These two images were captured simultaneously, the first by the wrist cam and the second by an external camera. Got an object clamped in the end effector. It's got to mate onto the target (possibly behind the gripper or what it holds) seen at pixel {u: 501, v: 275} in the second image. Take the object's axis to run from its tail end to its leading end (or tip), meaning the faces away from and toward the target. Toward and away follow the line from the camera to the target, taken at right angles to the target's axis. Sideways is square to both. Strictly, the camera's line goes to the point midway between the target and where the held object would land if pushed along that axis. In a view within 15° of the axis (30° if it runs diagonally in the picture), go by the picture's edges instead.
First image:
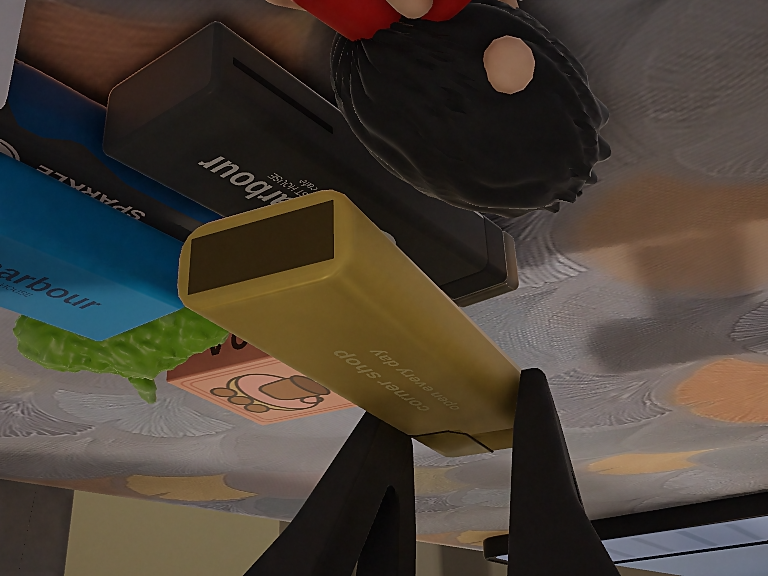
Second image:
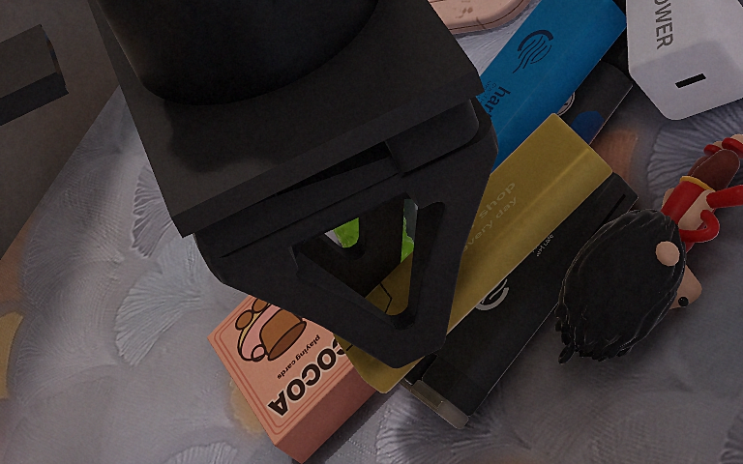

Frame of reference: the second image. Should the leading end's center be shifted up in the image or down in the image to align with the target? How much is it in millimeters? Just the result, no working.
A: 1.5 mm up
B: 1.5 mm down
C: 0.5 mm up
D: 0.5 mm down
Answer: A
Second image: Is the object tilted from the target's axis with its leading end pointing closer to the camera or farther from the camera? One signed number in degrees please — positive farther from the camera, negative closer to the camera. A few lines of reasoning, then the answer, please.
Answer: If it were straight, the object would be seen about 45° from end-on
It's seen about 46° from end-on
Its tail end leans 46 - 45 = 1° farther from the camera, so its leading end points closer to the camera
Answer: -1
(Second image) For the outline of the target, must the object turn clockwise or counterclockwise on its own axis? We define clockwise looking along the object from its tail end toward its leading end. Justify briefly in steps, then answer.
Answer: Across its leading end, its midline runs from (370, 373) to (595, 153)
Matched to the target, that would run from (386, 390) to (575, 139)
So it's rolled about 12° clockwise
Answer: Counterclockwise
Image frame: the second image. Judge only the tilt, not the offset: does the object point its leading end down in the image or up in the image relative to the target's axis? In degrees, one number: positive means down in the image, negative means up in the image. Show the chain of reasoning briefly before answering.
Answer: Leading end at (481, 264)
10 mm back along its center line: (460, 245)
If it were straight, that would be at (461, 245)
The difference has a component of 0.6 px down in the image
At about 3.98 px/mm, that's 0.6 / 3.98 = 0.2 mm
Its tail end leans asin(0.2 / 10) = 1° that way, so its leading end points up in the image
Answer: -1
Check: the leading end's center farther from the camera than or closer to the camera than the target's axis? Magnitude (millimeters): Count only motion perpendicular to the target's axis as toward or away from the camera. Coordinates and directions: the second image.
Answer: 9.7 mm closer
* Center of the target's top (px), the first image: (341, 233)
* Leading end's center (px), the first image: (401, 320)
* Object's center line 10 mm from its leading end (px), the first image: (404, 382)
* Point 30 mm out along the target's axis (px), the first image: (344, 405)
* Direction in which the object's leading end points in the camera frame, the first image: [-0.03, -0.90, 0.42]
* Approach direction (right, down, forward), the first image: [-0.04, -0.90, 0.44]
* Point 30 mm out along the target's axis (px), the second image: (440, 219)
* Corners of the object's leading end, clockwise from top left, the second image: (354, 349), (574, 133), (617, 174), (387, 398)
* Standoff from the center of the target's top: 17.8 mm
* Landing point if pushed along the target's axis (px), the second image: (517, 297)
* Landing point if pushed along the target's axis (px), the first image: (396, 220)
